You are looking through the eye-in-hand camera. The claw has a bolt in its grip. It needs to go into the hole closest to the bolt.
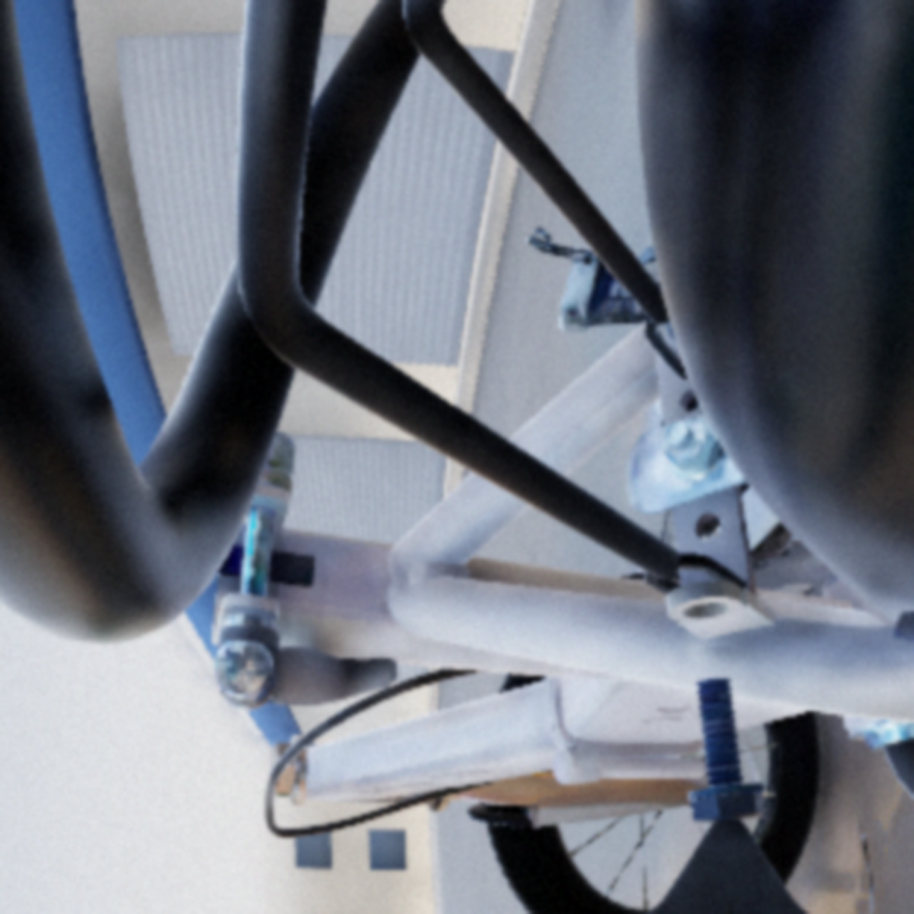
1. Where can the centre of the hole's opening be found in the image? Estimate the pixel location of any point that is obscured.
(705,610)
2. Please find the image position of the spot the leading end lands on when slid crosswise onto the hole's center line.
(713,677)
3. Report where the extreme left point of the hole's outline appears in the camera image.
(683,613)
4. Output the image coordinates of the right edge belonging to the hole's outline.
(728,608)
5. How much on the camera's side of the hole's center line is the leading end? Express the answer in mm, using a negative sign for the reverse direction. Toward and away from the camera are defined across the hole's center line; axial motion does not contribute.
-3.2
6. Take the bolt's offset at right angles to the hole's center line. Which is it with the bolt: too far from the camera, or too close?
Too far from the camera, 3.2 mm.
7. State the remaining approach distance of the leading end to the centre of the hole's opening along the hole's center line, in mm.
11.0 mm
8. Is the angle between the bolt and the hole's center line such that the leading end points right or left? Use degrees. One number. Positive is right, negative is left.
-1
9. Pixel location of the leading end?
(713,682)
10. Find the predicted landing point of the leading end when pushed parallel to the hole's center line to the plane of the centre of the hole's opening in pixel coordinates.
(706,617)
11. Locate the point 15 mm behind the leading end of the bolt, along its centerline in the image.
(724,775)
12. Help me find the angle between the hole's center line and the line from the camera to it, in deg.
70
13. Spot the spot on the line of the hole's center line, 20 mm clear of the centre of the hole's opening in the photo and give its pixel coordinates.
(719,733)
